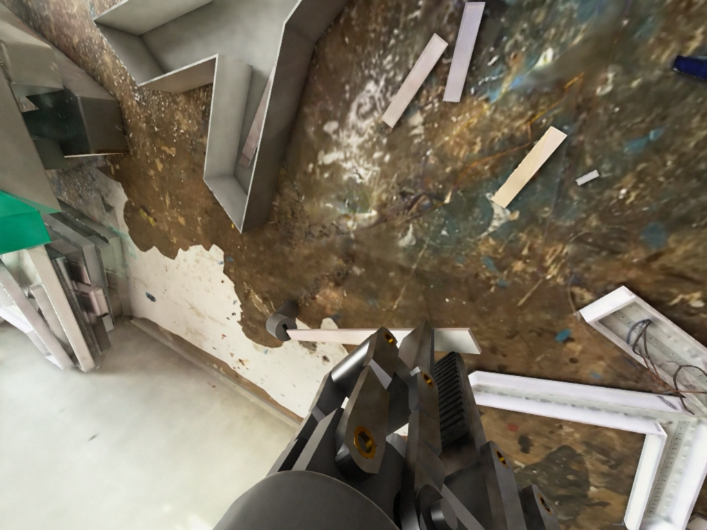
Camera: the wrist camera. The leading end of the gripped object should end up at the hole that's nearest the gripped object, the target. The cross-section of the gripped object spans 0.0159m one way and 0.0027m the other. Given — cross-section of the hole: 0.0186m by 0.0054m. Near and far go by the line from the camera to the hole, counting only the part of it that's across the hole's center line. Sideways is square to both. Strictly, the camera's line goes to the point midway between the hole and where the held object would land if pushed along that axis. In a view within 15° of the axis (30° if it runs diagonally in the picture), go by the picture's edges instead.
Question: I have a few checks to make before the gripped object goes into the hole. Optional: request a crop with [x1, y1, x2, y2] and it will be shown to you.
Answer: [240, 280, 340, 380]
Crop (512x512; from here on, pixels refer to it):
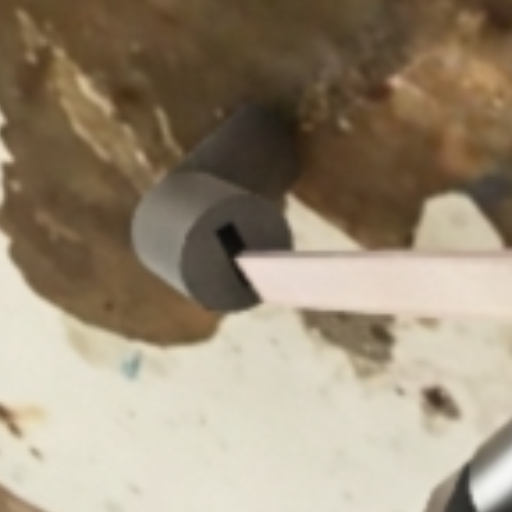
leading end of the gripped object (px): [254, 278]
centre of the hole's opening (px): [238, 254]
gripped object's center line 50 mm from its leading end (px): [335, 281]
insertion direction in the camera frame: [-0.55, 0.03, 0.84]
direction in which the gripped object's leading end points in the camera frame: [-0.58, 0.20, 0.79]
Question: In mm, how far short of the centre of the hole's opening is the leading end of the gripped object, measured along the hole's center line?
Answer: Can't tell exactly from this far: roughly 0 to 40 mm. A closer look would help.
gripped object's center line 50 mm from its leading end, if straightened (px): [326, 321]
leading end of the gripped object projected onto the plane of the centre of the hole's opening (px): [241, 270]
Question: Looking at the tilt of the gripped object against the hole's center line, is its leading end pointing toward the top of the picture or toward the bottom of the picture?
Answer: down
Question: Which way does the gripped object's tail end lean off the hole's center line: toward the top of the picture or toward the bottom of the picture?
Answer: up
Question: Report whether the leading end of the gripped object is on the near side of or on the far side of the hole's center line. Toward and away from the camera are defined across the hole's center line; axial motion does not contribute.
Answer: far side
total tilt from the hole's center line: 10.7°
